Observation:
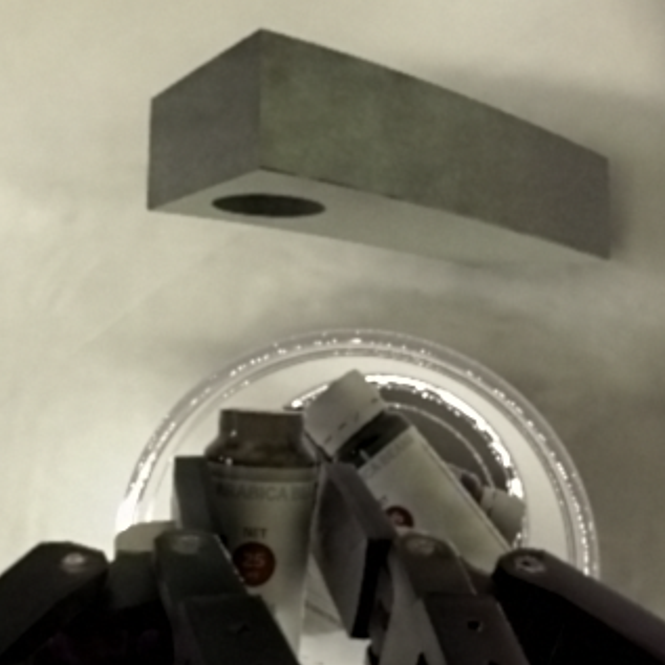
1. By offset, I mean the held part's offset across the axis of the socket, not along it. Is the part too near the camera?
Yes
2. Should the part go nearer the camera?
No
